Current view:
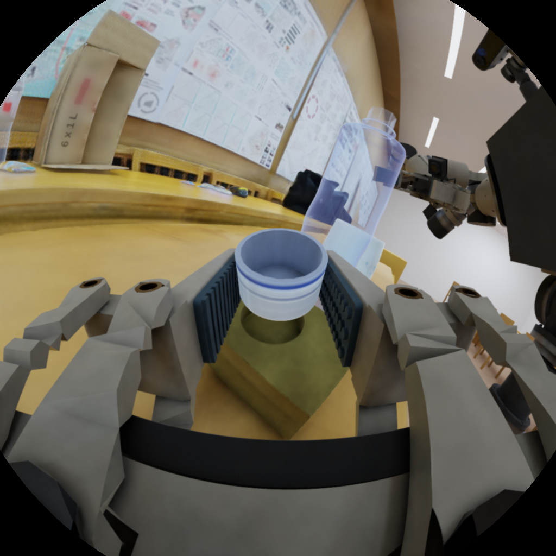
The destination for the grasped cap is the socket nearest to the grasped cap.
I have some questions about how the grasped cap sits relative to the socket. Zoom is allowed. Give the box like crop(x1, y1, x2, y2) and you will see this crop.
crop(150, 190, 400, 440)
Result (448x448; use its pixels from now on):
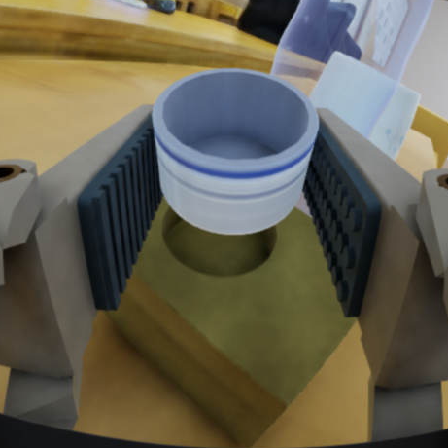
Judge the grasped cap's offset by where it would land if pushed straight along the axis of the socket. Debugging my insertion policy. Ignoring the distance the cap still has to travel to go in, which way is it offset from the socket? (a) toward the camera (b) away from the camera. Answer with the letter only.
a
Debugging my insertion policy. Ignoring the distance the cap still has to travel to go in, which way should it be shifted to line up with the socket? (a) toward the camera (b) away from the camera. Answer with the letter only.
b
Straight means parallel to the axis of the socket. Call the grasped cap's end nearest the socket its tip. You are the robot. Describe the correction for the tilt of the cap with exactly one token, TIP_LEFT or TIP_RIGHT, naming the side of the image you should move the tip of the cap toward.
TIP_LEFT
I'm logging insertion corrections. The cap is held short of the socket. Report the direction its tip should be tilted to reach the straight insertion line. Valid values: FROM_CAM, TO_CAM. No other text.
TO_CAM
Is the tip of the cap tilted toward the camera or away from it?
away
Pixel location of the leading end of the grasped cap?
(231, 181)
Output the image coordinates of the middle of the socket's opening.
(219, 228)
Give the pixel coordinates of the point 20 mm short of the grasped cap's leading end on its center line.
(235, 112)
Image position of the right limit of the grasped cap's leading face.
(300, 188)
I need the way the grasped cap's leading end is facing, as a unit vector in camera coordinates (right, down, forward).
[-0.04, 0.74, 0.68]
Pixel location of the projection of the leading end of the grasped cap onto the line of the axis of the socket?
(232, 143)
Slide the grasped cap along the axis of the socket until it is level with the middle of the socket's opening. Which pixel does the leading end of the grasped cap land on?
(218, 266)
